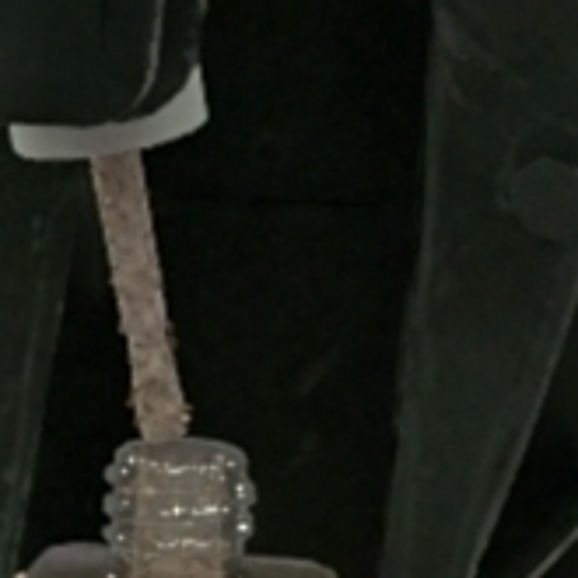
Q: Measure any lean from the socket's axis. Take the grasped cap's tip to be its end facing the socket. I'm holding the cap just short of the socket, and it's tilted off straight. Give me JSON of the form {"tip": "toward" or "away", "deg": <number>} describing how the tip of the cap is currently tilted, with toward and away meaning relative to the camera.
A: {"tip": "away", "deg": 4}

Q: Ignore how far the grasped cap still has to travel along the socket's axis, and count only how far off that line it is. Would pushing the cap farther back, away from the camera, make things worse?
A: No

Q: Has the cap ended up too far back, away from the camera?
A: No

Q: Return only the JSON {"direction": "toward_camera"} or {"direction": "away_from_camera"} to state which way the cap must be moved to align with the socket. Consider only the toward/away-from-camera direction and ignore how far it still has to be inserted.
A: {"direction": "away_from_camera"}

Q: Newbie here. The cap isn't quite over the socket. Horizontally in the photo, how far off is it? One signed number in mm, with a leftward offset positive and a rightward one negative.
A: +0.9 mm

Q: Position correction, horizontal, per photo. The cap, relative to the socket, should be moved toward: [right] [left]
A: Right

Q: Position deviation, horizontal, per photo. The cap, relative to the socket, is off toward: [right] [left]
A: Left

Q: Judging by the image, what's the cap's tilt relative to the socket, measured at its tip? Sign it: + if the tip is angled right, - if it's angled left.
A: 11°
